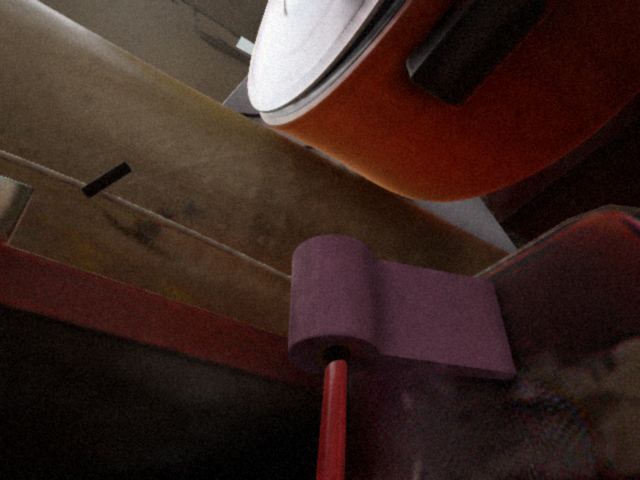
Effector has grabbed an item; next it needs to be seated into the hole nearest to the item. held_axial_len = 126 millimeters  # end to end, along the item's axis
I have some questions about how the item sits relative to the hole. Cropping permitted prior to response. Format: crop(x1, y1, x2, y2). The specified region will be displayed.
crop(210, 220, 470, 480)
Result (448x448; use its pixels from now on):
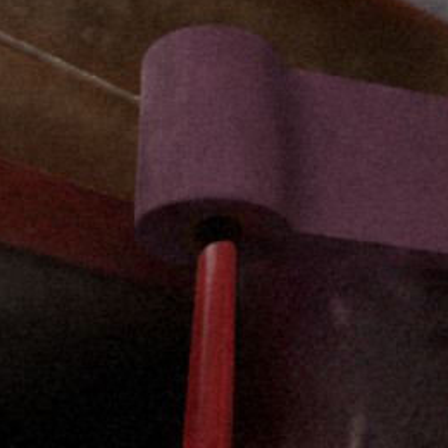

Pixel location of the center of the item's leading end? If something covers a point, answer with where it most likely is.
[216, 256]

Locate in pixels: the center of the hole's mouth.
[213, 235]

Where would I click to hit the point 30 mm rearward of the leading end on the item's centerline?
[209, 410]

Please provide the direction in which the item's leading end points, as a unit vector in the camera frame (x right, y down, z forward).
[0.06, -0.68, 0.73]

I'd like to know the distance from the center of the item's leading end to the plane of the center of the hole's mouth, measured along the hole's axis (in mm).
9.5 mm

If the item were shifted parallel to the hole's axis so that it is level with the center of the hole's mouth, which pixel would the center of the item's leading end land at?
[215, 212]

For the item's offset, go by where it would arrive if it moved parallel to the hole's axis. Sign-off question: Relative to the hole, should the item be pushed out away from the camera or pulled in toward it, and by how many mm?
Out away from the camera, 10.7 mm

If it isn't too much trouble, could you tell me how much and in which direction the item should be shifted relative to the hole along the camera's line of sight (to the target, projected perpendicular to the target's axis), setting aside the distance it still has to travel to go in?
10.7 mm away from the camera

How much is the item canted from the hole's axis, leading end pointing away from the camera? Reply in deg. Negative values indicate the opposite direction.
8.2

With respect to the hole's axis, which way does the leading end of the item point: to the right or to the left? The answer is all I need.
Right
